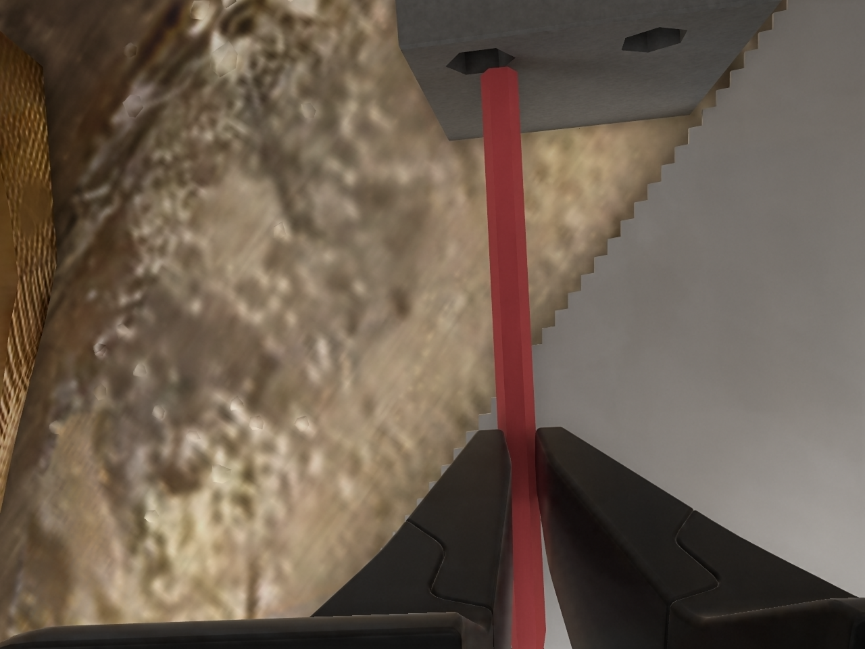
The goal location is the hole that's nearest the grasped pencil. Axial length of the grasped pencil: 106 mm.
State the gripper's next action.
Tilt the grasped pencil's rear end 3° away from the viewer, pivoting on its leading end. Shift the grasped pencil 3 mm to the left. Then guide it straight in.
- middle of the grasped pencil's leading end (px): (498, 73)
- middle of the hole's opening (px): (480, 62)
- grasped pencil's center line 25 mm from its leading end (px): (506, 226)
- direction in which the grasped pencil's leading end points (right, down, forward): [-0.05, -1.00, 0.04]
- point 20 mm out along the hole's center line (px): (489, 185)
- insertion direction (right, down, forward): [-0.07, -1.00, -0.02]
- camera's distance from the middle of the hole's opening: 12.2 cm
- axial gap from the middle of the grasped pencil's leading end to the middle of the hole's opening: 2 mm
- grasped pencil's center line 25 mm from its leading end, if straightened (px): (509, 227)
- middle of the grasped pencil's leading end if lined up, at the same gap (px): (481, 75)
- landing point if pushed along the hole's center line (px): (497, 60)
